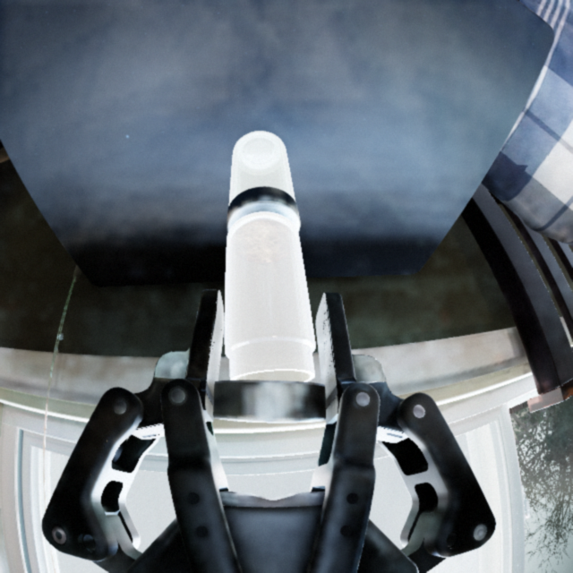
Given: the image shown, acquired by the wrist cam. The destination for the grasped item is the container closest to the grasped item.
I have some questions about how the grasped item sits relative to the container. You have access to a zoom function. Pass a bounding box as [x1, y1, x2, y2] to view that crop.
[150, 260, 340, 450]
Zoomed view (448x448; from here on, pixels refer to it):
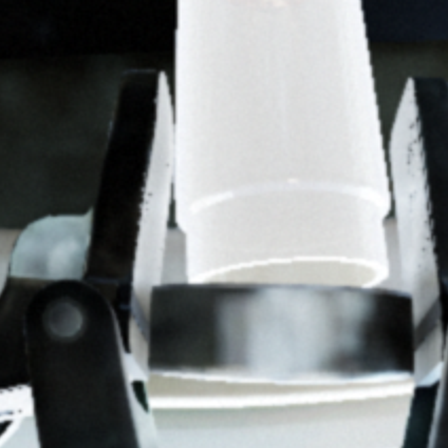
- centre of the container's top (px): (288, 284)
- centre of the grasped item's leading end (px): (280, 297)
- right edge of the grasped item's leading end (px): (412, 297)
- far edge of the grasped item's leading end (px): (282, 307)
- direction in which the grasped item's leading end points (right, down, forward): [0.01, -0.90, 0.43]
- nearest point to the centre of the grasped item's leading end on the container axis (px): (291, 315)
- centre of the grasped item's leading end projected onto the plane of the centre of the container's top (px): (277, 262)
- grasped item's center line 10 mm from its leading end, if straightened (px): (284, 356)

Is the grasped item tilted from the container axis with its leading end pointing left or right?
right

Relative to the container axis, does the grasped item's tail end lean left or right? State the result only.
left

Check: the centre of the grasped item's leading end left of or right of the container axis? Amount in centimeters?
0.17 cm left

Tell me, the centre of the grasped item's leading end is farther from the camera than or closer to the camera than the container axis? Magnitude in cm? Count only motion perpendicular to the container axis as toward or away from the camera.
1.68 cm closer

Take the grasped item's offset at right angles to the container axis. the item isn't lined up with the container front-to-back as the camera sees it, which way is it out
forward, toward the camera

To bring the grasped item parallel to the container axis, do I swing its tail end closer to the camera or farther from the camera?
closer

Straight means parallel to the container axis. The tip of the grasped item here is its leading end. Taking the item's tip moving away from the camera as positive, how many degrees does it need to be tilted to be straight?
7°
